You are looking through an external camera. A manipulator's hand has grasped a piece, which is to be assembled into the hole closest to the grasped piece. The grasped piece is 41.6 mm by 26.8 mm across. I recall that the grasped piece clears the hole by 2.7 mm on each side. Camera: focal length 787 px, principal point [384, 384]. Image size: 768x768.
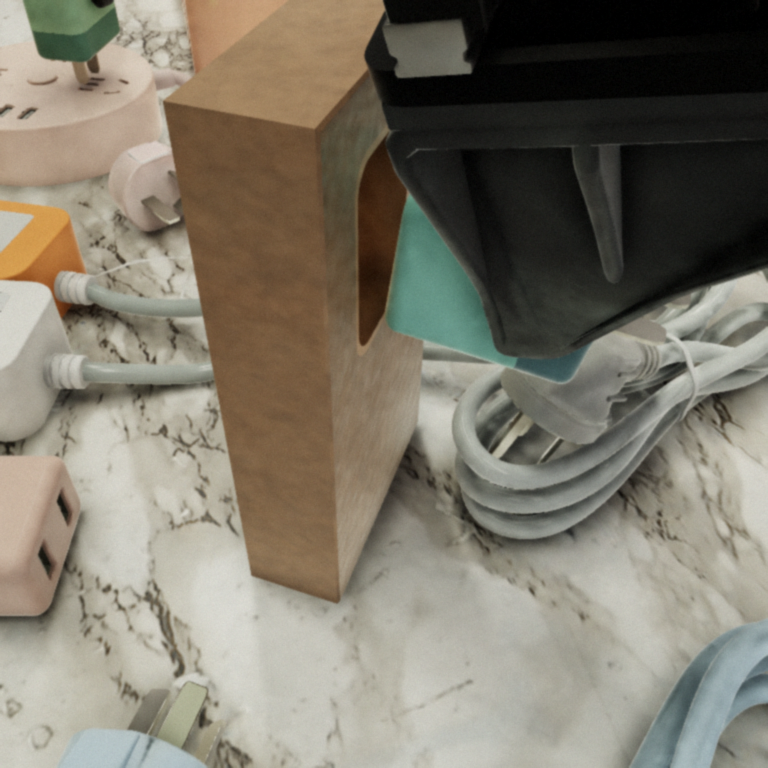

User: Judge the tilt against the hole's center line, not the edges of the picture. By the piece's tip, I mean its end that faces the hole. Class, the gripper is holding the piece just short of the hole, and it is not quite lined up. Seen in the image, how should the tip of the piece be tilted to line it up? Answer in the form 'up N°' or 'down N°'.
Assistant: down 5.2°
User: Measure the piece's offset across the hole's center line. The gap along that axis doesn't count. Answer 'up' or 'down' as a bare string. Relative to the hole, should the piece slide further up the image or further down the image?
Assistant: down
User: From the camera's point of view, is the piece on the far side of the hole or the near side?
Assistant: The far side
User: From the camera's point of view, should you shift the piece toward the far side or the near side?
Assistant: The near side
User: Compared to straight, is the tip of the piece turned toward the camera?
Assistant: Yes
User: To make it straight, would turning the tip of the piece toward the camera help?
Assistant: No
